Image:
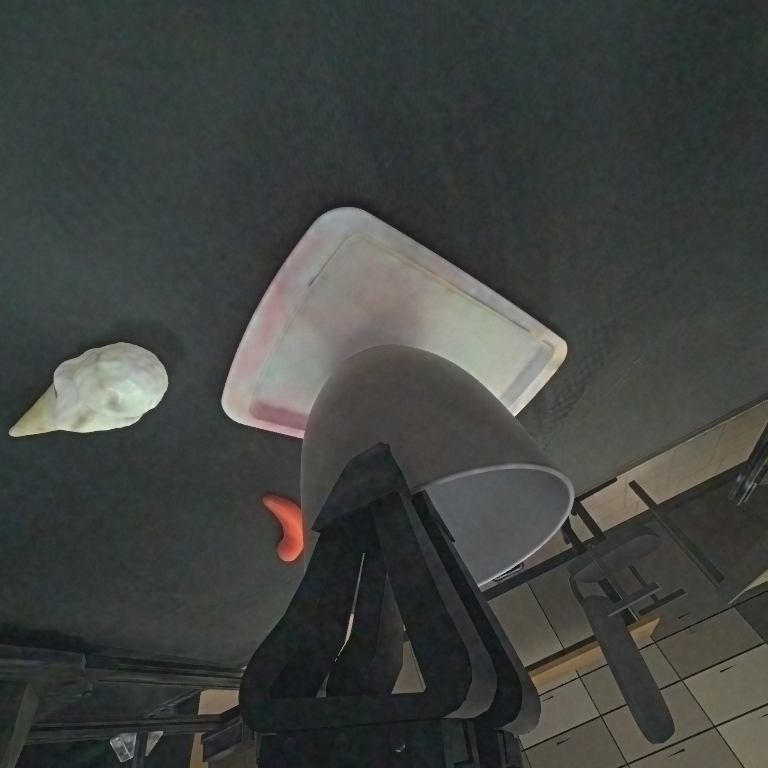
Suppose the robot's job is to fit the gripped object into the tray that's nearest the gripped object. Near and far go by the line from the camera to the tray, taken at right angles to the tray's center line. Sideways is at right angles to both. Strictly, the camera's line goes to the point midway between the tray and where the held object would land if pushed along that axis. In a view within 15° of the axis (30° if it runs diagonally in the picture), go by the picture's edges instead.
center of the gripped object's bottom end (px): (380, 392)
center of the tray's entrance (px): (416, 380)
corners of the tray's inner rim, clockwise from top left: (344, 218), (562, 352), (452, 463), (235, 414)
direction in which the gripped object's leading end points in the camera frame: [-0.27, -0.64, 0.72]
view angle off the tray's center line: 46.0 degrees
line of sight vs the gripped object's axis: 45.1 degrees
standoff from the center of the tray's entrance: 5 mm
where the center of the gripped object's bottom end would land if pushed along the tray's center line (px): (378, 387)
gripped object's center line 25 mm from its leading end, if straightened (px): (392, 419)

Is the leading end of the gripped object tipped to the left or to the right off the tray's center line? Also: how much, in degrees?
0.9 degrees right

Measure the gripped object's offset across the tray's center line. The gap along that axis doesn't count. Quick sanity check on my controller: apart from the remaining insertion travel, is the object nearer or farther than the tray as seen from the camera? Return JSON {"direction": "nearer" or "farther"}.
{"direction": "nearer"}

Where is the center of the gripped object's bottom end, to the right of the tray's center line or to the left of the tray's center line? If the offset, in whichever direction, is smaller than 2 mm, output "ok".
left

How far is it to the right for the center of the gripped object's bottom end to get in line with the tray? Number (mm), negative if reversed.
25
